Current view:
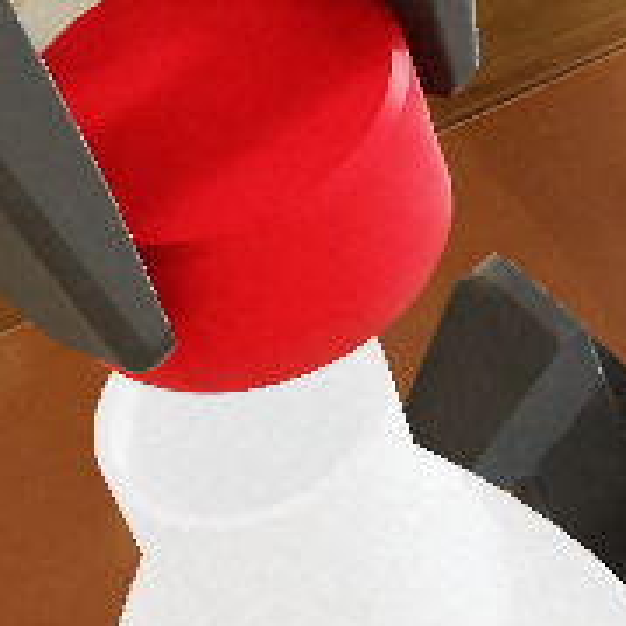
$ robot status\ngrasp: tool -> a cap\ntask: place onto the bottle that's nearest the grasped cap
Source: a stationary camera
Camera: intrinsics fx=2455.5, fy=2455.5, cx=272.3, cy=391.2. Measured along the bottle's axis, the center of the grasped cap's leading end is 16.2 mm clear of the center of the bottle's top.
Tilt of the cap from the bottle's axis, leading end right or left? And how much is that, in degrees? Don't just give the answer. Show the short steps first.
Leading end at x=252, y=236
10 mm back along its center line: x=217, y=145
If it were straight, that would be at x=219, y=145
The difference has a component of 2.4 px left
At about 13.68 px/mm, that's 2.4 / 13.68 = 0.2 mm
Its upper end leans asin(0.2 / 10) = 1° that way, so its leading end points right
Final answer: right, 1 degree
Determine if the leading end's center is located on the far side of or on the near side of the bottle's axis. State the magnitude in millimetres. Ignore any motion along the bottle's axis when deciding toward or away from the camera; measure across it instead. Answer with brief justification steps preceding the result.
Leading end at x=252, y=236, bottle at x=240, y=404
Gap along the axis ≈ 16.2 mm
Pushed straight on, it lands at x=300, y=368
Its miss has a component of 12.1 px to the far side
Scale that way ≈ 9.28 px/mm
Offset = 12.1 / 9.28 = 1.3 mm
Final answer: far side, 1.3 mm
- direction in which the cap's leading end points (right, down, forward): [0.25, 0.62, 0.75]
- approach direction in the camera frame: [0.23, 0.62, 0.75]
